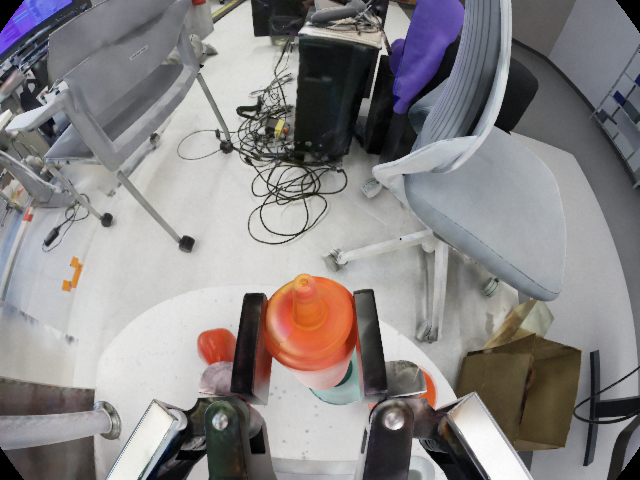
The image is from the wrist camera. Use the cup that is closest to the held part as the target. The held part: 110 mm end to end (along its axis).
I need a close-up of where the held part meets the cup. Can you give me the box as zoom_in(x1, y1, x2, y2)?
zoom_in(230, 280, 430, 480)
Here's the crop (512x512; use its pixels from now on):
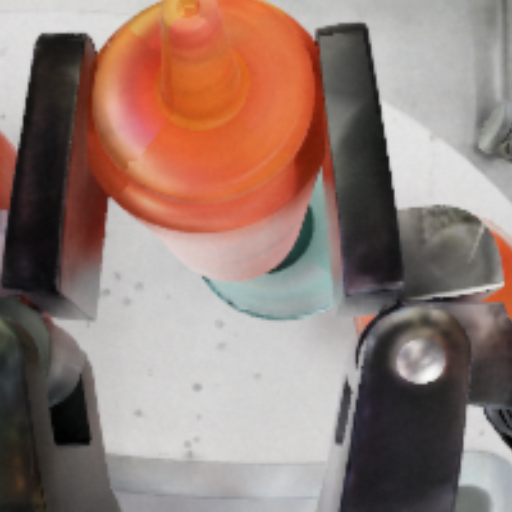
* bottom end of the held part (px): (232, 215)
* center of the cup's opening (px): (285, 233)
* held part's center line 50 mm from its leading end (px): (226, 186)
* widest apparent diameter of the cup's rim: 178 px
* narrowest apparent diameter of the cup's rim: 167 px
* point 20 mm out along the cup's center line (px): (297, 236)
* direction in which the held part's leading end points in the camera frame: [0.02, 0.55, 0.84]
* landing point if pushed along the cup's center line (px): (231, 215)
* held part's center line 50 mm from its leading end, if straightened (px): (246, 218)
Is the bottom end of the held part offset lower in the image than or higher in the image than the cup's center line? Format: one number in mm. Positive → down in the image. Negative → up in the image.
-5.0
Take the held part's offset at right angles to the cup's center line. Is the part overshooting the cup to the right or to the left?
left
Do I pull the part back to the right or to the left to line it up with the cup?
right
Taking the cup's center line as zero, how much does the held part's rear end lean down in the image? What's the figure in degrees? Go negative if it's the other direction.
-7
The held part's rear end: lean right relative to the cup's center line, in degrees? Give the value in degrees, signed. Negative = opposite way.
-4
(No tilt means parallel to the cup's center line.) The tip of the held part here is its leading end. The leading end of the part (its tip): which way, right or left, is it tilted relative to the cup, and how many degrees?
Right, 4°
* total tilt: 8°
